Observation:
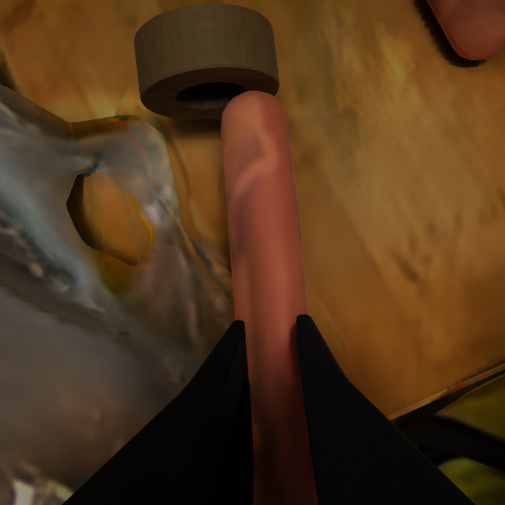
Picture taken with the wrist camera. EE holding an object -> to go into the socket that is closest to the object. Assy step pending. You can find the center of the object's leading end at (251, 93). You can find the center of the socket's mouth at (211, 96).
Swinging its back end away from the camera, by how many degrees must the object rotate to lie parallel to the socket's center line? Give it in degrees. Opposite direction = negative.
8

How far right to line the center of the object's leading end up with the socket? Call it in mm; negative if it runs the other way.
-11.3

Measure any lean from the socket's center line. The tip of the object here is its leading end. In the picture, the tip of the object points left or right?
right

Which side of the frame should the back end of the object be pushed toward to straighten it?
Right

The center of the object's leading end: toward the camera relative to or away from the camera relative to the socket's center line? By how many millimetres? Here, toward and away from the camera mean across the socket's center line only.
toward, 3.2 mm

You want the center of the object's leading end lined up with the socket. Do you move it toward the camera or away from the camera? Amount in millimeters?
away, 3.2 mm

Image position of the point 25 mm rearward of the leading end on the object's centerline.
(259, 180)

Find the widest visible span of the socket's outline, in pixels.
72 px

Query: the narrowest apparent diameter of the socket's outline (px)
26 px

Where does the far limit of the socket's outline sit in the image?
(213, 108)

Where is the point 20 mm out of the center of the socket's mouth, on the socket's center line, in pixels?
(219, 166)

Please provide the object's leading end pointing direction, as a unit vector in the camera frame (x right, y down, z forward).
[-0.08, -0.98, 0.17]

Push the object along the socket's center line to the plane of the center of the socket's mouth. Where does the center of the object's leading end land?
(250, 87)

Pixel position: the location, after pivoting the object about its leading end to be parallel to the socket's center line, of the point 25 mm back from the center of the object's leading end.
(262, 183)
